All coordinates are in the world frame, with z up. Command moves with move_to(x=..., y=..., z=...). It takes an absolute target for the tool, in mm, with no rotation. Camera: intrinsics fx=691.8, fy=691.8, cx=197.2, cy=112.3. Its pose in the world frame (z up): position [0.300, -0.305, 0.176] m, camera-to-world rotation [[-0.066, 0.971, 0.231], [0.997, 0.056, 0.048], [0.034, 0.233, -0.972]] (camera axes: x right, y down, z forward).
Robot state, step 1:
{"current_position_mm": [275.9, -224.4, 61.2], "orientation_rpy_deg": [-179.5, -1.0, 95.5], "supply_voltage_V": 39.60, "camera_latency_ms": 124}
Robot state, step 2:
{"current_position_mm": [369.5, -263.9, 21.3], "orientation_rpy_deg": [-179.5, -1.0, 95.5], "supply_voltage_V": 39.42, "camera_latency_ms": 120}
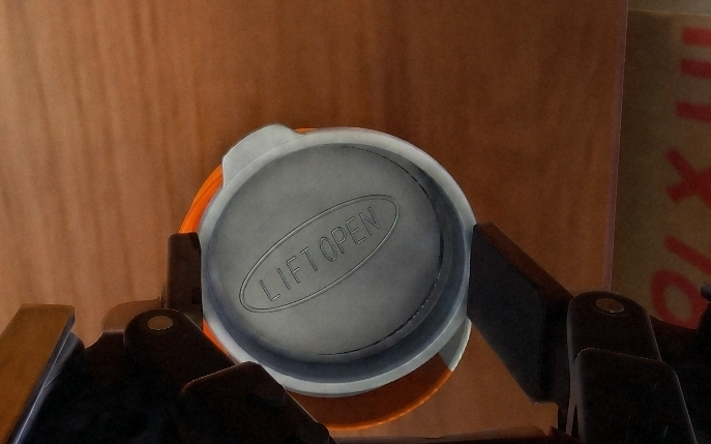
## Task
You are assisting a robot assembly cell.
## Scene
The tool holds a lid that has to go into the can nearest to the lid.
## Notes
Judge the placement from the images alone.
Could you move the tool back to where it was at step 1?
move_to(x=275.9, y=-224.4, z=61.2)
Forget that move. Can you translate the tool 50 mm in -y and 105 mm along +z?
move_to(x=369.5, y=-313.9, z=126.3)
